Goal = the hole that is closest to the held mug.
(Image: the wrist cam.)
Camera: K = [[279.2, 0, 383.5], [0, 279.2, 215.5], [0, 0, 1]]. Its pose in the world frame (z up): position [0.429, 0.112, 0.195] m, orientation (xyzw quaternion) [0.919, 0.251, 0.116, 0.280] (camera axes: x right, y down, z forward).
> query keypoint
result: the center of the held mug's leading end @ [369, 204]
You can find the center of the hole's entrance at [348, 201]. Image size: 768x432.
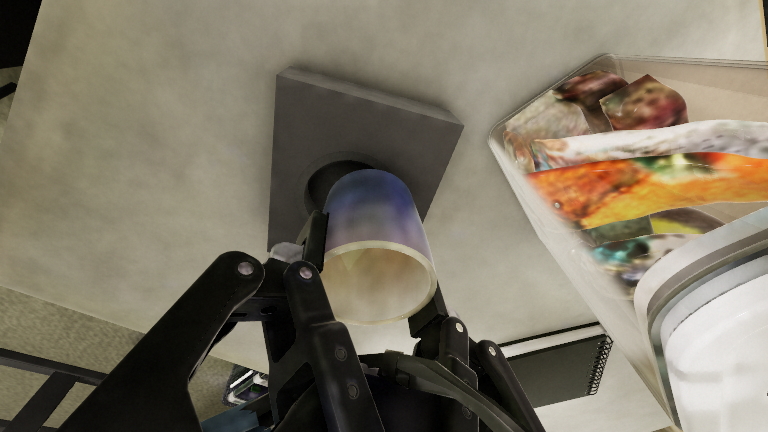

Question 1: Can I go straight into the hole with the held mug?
Not yet. Tilt the held mug's back end 4 degrees toward the camera, pivoting on its leading end. Move the held mug 0.0137 m left and 0.0029 m away from the camera. Then push it straight in.
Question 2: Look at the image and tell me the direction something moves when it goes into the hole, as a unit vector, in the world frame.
[0.00, 0.00, -1.00]
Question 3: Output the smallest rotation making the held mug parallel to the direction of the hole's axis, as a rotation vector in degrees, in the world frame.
[-4, -1, 0]
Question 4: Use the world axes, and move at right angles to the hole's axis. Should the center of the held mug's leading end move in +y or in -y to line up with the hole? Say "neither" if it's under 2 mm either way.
-y
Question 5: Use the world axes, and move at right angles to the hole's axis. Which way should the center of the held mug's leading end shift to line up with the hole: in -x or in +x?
-x
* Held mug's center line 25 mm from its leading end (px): [370, 230]
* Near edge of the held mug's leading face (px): [371, 167]
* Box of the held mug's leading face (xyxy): [327, 168, 411, 234]
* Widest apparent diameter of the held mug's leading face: 83 px
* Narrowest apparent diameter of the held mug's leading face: 67 px
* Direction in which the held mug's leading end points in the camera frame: [-0.05, -0.63, 0.78]
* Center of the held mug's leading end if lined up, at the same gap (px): [348, 208]
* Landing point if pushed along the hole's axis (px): [369, 197]
